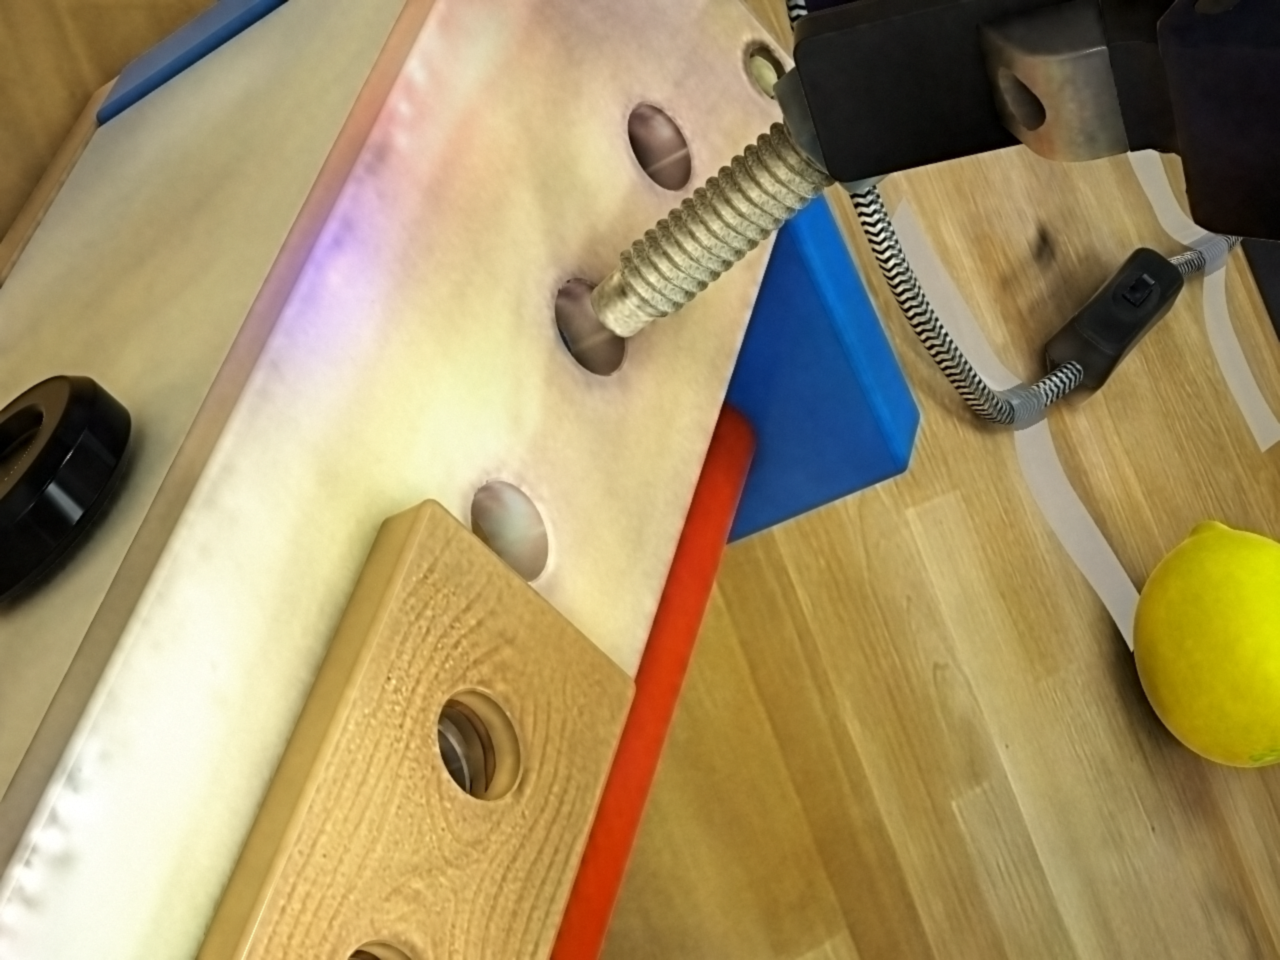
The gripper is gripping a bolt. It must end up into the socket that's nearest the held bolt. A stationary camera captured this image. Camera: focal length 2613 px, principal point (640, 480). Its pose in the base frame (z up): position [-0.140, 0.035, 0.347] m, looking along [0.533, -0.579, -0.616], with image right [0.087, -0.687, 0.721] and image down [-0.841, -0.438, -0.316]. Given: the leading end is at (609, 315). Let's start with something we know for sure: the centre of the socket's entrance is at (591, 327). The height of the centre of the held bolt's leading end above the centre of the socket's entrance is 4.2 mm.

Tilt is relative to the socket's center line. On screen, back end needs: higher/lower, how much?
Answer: Lower, 12°
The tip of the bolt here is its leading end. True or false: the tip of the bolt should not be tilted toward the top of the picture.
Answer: False
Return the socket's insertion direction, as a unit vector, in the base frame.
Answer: [0.00, 0.00, -1.00]
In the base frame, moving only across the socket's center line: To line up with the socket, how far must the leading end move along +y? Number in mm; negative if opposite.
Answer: -0.7
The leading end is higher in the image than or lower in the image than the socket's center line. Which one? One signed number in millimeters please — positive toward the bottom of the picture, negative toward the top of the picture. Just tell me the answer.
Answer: -0.4
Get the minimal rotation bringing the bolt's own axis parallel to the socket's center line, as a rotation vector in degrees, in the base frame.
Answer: [3, -15, 0]
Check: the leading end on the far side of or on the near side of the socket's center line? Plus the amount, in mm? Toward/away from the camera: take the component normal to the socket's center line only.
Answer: near side, 0.6 mm
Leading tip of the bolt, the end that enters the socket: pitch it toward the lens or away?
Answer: Away
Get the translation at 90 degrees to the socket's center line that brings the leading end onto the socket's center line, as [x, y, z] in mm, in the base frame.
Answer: [0.2, -0.7, 0.0]
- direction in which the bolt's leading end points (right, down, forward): [-0.69, 0.54, 0.48]
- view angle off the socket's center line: 52°
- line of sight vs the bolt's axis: 63°
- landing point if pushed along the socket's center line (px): (588, 325)
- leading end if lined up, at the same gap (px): (613, 316)
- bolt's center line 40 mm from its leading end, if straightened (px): (828, 206)
